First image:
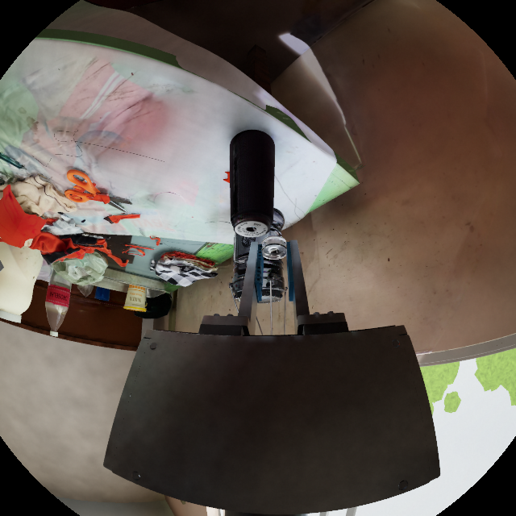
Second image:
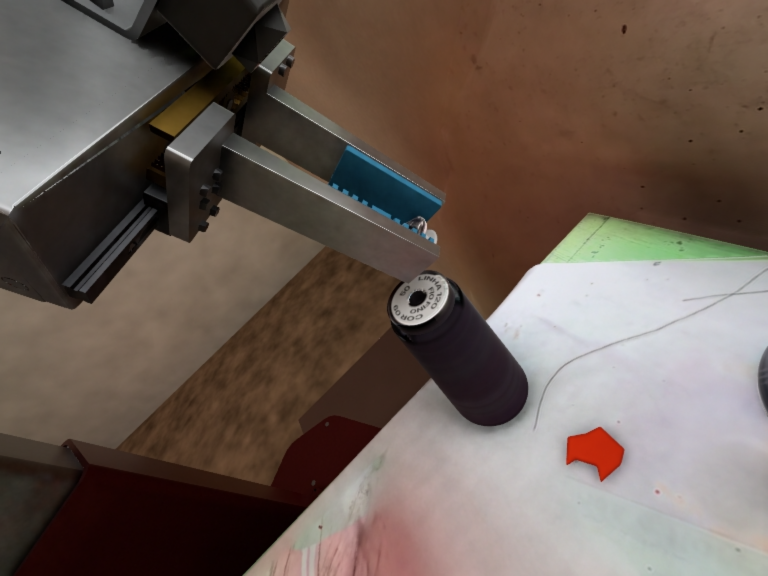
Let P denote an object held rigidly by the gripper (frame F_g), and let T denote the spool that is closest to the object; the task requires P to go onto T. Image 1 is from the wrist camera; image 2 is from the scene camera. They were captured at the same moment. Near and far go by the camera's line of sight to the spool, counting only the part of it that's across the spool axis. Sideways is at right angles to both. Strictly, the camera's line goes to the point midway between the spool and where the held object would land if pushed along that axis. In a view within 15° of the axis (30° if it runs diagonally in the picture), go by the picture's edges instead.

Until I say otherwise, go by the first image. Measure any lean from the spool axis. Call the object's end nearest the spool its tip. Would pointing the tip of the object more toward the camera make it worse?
No
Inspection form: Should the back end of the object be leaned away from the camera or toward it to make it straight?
The back end should be leaned 12° away from the camera.
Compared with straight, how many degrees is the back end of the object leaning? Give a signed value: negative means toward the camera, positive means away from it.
-12°
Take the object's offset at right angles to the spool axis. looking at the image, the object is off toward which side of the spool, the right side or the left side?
the right side
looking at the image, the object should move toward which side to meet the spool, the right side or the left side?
the left side
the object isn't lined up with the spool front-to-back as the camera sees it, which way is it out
back, away from the camera
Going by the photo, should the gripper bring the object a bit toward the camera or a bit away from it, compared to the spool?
A bit toward the camera, 3.2 mm.
